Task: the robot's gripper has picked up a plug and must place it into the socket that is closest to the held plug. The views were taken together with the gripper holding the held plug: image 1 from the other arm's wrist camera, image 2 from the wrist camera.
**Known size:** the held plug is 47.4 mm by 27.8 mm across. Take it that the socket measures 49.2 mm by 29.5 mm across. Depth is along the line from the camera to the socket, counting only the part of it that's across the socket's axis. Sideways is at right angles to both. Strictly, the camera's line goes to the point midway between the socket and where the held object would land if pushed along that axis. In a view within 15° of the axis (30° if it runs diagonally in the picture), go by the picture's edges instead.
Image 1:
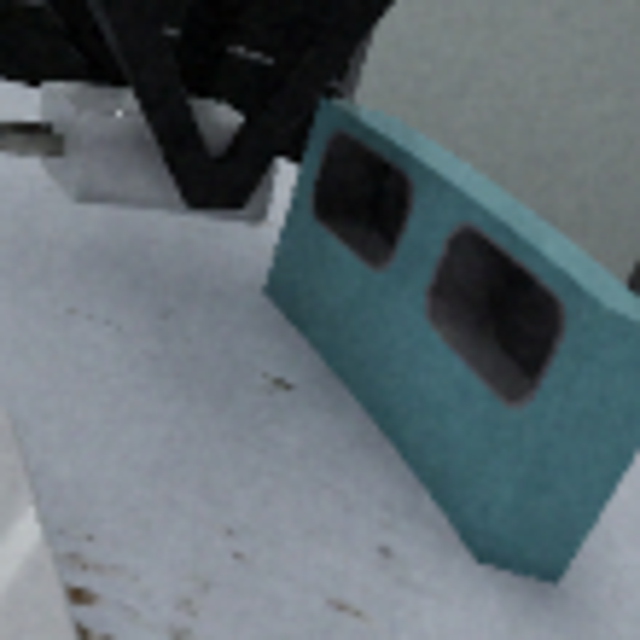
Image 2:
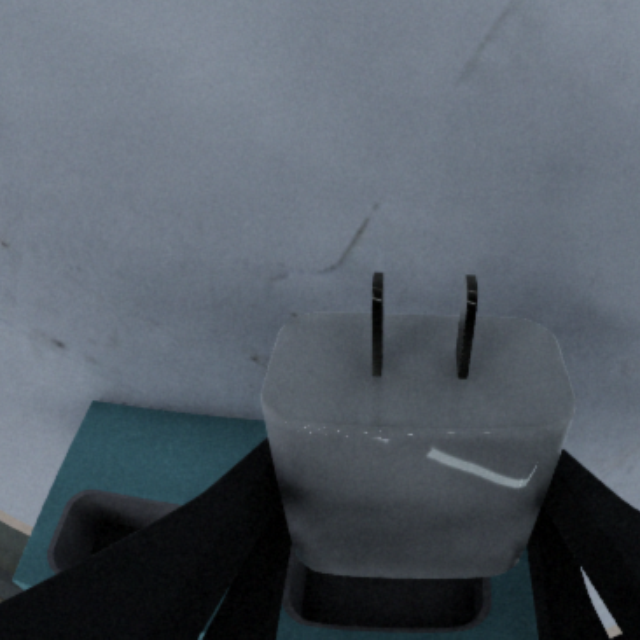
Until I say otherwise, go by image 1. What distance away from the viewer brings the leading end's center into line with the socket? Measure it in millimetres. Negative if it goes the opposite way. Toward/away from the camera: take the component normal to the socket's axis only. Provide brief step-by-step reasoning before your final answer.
Image 1: leading end at (244, 162), socket at (358, 197)
Image 2: leading end at (408, 526), socket at (386, 576)
Let g be the gap along the axis, d the offset away from image 1's camera, and s the offset downward in image 1
s ≈ -1.2 mm
In image 1 it looks 29.6 mm out along the axis: 0.88 g + 0.48 d = 29.6
In image 2 it looks 5.4 mm across the axis (right is positive): 0.99 d - 0.13 s = 5.4
Solving: g = 30.7 mm, d = 5.3 mm
Final answer: -5.3

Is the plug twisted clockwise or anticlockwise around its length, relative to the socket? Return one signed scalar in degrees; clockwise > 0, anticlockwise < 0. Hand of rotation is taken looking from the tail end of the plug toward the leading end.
-1

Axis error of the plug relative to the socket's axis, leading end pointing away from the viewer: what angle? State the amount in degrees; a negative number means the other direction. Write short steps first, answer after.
If it were straight, the plug would be seen about 66° from end-on
It's seen about 69° from end-on
Its tail end leans 69 - 66 = 3° away from the viewer, so its leading end points toward the viewer
Final answer: -3

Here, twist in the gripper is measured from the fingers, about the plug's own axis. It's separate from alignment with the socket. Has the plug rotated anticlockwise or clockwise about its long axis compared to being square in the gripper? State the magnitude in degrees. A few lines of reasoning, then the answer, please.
Across its leading end, its midline runs from (237, 205) to (251, 119)
Square in the fingers, that would run from (237, 205) to (251, 119)
So it's rolled about 0°
Final answer: 0°

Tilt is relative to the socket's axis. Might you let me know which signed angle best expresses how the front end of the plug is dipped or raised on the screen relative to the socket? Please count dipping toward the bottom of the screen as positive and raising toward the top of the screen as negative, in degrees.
-4°

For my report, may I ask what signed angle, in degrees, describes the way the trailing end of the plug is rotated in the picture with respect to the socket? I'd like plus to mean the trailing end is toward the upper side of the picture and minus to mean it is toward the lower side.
-4°
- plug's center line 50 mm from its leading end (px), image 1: (52, 139)
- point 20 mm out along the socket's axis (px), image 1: (290, 178)
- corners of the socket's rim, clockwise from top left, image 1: (334, 126), (416, 184), (382, 277), (308, 210)
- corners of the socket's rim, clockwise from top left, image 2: (299, 522), (479, 527), (485, 627), (285, 620)
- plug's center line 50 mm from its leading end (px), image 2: (420, 358)
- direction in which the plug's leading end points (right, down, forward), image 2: [-0.04, 0.88, 0.46]
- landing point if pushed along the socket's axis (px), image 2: (407, 576)
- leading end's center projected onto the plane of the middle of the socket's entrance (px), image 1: (349, 191)

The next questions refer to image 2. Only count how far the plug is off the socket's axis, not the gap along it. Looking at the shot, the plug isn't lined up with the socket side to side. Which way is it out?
Right
